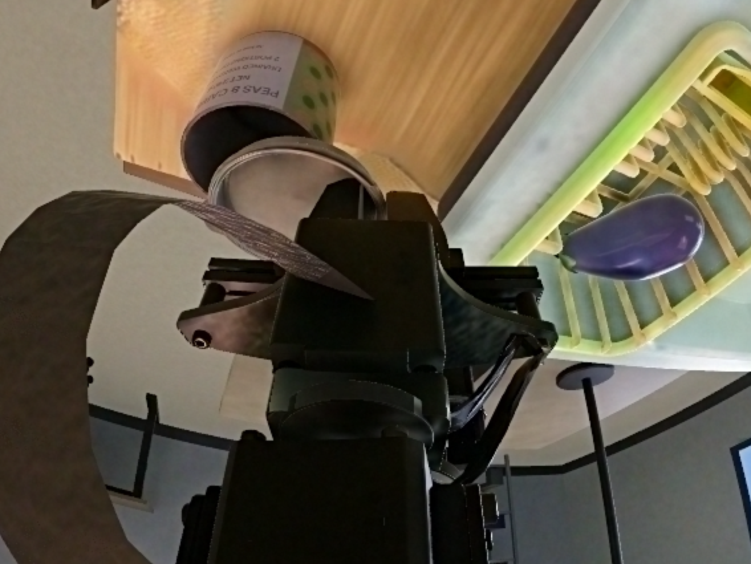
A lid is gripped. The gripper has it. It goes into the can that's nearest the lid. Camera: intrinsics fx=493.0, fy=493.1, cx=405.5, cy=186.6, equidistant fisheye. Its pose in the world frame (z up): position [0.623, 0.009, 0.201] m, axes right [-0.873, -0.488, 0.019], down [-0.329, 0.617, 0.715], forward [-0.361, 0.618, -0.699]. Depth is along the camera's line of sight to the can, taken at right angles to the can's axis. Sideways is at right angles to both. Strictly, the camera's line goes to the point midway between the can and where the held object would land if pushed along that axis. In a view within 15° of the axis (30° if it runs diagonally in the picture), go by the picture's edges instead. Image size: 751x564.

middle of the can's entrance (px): [253, 164]
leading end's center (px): [299, 197]
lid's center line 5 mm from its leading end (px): [297, 207]
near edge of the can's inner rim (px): [264, 107]
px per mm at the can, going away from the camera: 1.7
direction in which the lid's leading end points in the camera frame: [-0.02, -0.70, 0.71]
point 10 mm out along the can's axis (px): [248, 182]
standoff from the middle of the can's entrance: 19.7 mm
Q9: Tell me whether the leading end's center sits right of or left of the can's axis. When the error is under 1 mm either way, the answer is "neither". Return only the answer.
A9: right
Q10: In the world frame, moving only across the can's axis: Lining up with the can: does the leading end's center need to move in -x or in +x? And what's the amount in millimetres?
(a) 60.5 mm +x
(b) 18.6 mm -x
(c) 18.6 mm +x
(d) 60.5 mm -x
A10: c
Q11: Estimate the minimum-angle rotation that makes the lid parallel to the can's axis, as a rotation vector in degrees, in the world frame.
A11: [-1, -1, 0]
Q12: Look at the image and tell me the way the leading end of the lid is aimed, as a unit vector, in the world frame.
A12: [-0.01, 0.01, -1.00]
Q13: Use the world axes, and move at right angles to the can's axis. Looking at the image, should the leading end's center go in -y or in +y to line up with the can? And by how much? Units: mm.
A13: +y, 12.0 mm
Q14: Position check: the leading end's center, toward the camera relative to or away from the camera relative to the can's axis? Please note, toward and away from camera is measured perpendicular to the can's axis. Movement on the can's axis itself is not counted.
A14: toward
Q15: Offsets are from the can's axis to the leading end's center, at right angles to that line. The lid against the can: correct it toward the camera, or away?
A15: away
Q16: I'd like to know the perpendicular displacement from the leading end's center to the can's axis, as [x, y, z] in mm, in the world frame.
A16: [18.6, 12.0, 0.0]
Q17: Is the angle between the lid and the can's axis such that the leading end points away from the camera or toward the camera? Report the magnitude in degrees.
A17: away, 1°
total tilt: 1°
